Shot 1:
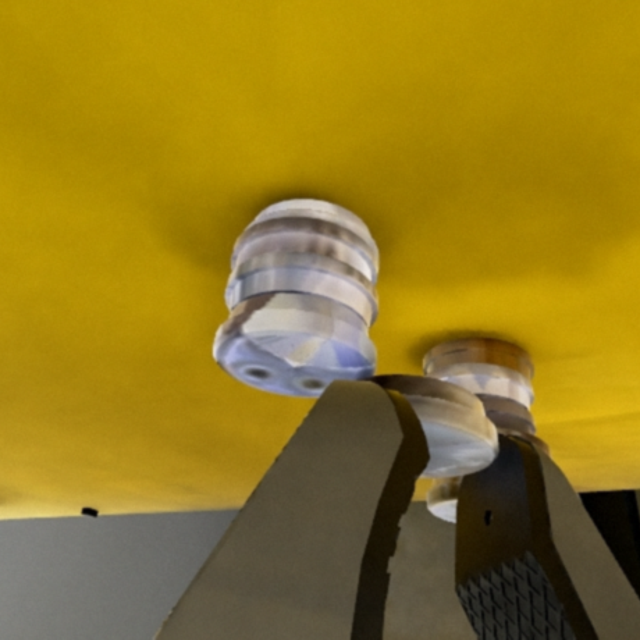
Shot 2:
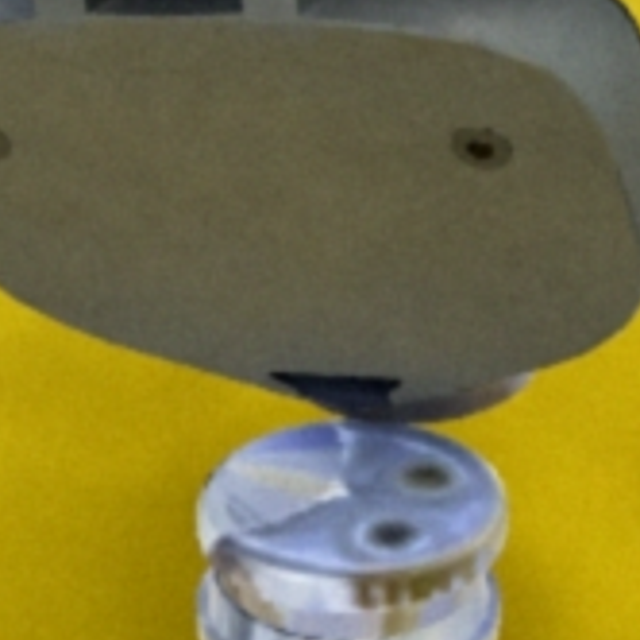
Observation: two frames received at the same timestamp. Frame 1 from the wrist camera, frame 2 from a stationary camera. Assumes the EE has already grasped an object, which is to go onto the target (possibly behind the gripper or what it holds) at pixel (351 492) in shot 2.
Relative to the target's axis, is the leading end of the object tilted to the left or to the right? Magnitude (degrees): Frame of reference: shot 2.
1.4° right

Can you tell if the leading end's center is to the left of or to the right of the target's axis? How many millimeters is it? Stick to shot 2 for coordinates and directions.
5 mm right

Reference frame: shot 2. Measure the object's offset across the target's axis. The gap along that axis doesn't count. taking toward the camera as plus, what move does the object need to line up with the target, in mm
+18 mm

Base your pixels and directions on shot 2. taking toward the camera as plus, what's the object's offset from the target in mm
-18 mm
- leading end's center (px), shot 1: (407, 407)
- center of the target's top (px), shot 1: (293, 368)
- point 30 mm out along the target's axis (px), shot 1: (259, 607)
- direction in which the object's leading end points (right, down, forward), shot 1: [0.12, -0.72, 0.68]
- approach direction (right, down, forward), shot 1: [0.11, -0.74, 0.66]
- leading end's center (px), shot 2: (411, 357)
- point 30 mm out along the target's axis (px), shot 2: (343, 164)
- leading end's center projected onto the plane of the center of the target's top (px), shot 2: (411, 384)
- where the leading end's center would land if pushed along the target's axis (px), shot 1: (406, 390)

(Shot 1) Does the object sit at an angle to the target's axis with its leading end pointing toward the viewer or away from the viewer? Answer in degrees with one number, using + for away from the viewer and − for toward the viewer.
1.4

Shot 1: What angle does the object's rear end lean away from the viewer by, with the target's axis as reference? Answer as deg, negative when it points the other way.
-1.4
